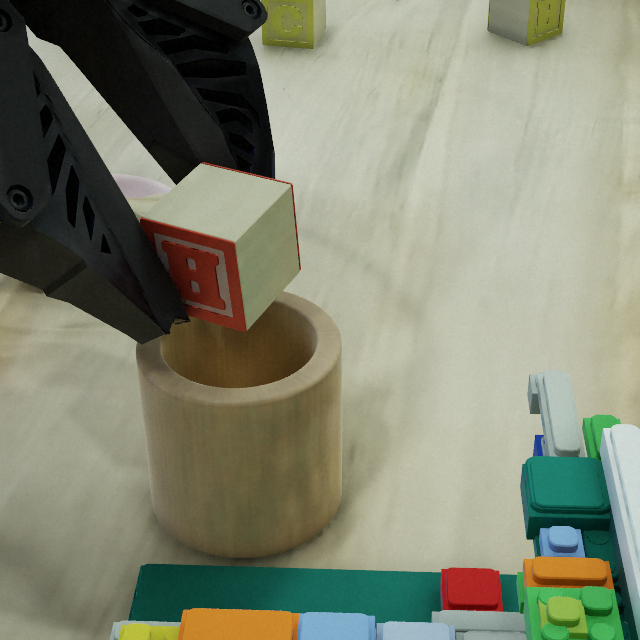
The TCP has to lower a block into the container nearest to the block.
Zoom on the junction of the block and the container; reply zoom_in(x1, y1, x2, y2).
zoom_in(40, 100, 350, 410)
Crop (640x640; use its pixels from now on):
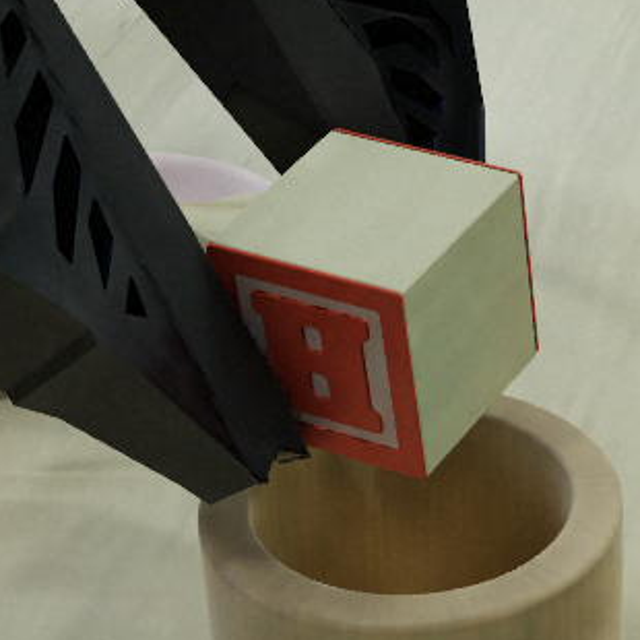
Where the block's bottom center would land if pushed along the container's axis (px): [397, 491]
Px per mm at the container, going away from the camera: 4.2
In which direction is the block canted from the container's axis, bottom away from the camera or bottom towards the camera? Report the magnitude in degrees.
Away, 4 degrees
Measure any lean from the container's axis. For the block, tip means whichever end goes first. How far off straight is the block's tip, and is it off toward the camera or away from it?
4°, away from the camera
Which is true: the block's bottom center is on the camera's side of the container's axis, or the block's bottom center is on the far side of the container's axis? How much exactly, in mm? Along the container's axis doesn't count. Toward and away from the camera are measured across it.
Far side, 1 mm
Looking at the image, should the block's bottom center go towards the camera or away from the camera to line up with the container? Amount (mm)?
Towards, 1 mm
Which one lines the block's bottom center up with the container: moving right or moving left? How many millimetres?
Right, 2 mm
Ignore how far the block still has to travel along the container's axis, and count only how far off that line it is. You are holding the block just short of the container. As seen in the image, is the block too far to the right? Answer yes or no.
No
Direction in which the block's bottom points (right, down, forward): [0.07, 0.78, 0.62]
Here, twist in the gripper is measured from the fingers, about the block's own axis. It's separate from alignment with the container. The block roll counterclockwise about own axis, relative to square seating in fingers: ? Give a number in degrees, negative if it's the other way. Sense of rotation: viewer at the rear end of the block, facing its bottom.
0
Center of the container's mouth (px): [410, 495]
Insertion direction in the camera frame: [0.01, 0.83, 0.56]
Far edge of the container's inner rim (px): [405, 407]
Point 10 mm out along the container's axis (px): [407, 434]
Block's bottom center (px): [391, 388]
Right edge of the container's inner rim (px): [572, 486]
